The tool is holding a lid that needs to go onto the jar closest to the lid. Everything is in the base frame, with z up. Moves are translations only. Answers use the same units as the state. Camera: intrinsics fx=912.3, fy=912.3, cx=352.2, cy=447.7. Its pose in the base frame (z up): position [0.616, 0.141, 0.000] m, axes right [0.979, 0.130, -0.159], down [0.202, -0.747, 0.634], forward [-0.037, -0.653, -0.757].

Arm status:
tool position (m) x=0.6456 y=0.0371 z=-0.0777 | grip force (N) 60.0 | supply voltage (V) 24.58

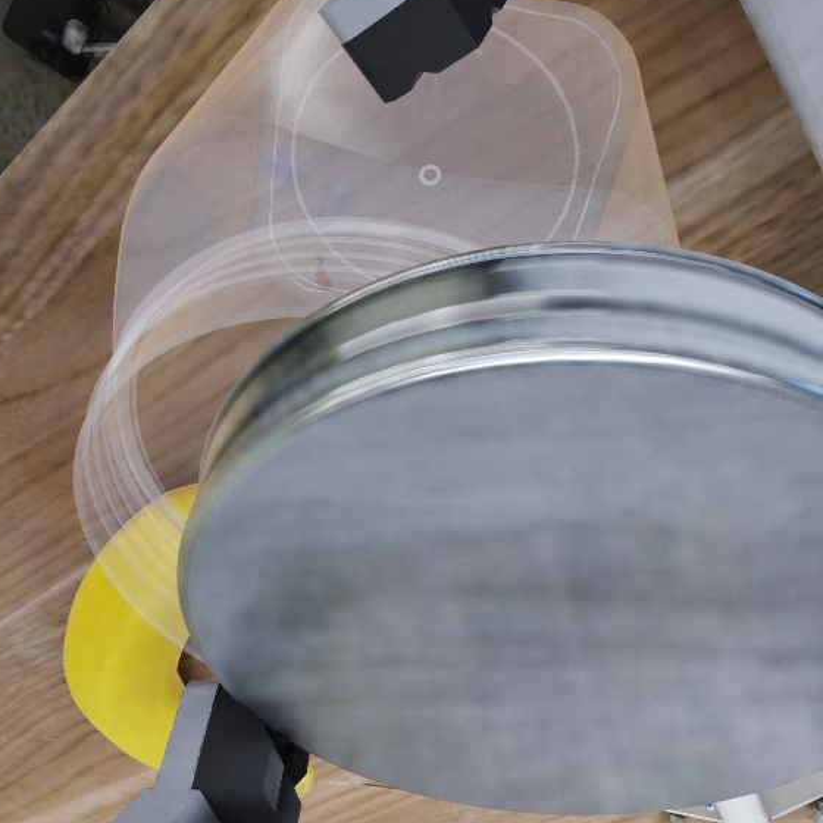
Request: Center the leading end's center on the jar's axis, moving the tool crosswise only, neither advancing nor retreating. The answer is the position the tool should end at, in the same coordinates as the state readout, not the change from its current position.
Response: x=0.6215 y=0.0220 z=-0.0777
